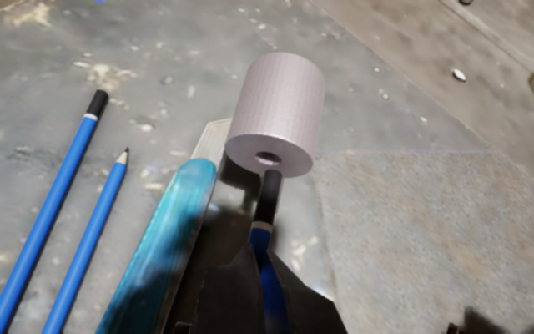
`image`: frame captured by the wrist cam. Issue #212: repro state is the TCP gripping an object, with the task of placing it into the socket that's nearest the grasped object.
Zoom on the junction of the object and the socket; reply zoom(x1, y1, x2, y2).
zoom(200, 110, 340, 250)
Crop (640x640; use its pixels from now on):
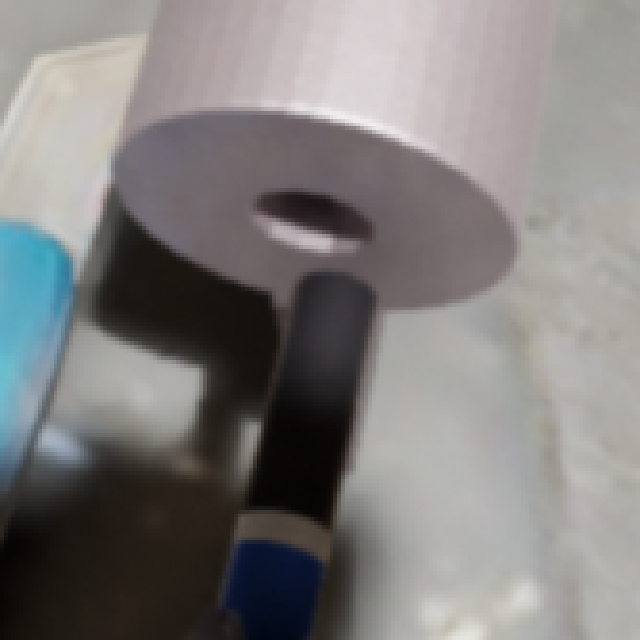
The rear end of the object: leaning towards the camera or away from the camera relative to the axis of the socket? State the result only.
Towards
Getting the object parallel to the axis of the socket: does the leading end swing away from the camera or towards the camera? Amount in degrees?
Towards, 8°
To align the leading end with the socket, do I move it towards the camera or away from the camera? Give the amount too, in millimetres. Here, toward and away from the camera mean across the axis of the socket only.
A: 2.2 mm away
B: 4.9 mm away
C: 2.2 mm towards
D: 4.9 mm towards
D
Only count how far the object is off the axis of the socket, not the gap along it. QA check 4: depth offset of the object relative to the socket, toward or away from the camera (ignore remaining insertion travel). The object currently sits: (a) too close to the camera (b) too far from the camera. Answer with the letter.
b
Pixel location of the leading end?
(339,281)
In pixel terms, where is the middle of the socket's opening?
(311,223)
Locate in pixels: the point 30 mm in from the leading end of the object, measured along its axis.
(267,609)
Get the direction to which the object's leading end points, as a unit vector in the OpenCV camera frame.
[0.20, -0.82, 0.53]
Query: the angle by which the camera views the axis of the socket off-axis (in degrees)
64°
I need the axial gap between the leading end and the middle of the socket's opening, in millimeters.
2.6 mm
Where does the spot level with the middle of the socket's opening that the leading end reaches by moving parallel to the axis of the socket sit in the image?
(344,255)
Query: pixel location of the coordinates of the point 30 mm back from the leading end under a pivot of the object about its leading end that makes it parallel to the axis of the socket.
(264,620)
